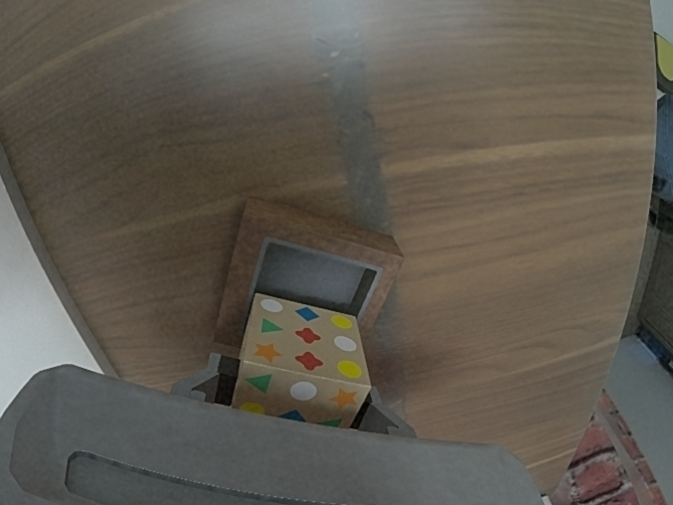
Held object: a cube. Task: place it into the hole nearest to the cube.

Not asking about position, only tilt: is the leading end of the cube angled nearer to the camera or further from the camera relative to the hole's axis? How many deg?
further, 1°
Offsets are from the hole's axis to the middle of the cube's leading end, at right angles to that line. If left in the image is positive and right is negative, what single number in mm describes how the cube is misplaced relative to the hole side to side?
+8.3 mm
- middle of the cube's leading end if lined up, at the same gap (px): (307, 305)
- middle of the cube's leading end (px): (292, 344)
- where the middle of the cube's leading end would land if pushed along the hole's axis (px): (292, 342)
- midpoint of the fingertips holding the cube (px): (291, 380)
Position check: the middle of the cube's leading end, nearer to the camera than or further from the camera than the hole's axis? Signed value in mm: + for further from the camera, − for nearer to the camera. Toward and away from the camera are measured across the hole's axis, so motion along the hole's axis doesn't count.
25.2
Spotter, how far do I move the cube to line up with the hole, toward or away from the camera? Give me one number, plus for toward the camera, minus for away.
+25.2 mm
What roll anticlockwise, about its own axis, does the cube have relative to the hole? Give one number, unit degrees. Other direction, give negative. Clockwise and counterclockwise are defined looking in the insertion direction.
1
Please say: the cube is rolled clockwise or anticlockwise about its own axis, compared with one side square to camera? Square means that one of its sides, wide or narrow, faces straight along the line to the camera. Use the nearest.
clockwise
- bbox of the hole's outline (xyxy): [242, 241, 377, 354]
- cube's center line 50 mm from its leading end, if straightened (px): (293, 413)
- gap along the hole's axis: 1.8 mm
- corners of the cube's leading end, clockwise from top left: (255, 291), (356, 315), (324, 387), (235, 369)
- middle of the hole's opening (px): (307, 303)
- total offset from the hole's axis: 26.5 mm
